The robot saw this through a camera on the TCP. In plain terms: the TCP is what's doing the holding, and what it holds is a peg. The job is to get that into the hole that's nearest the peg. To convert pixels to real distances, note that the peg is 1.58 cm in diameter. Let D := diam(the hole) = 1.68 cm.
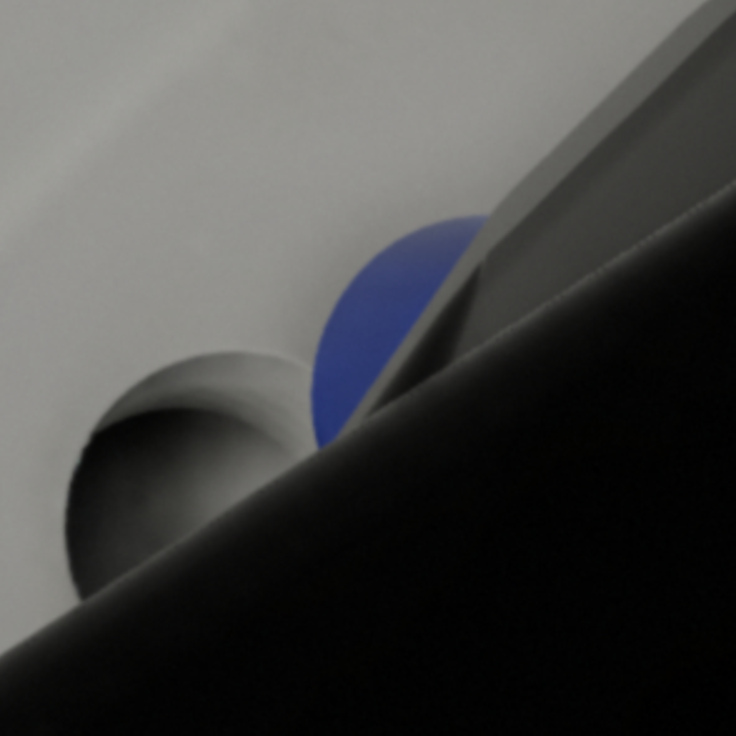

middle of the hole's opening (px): (244, 526)
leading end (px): (482, 394)
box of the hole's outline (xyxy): [68, 353, 412, 706]
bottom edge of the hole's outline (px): (238, 709)
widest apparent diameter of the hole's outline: 357 px
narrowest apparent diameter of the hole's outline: 340 px
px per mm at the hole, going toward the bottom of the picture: 20.7
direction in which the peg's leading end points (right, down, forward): [-0.29, 0.10, 0.95]
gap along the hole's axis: 16 mm
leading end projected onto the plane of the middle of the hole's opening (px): (384, 459)

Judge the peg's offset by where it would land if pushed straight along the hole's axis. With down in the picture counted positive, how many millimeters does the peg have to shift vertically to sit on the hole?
4 mm

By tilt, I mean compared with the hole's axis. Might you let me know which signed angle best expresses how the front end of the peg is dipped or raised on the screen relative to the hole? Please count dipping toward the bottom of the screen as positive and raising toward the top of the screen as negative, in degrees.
-14°

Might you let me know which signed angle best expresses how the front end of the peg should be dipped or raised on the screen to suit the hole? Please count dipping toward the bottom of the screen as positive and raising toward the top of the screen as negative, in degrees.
+14°
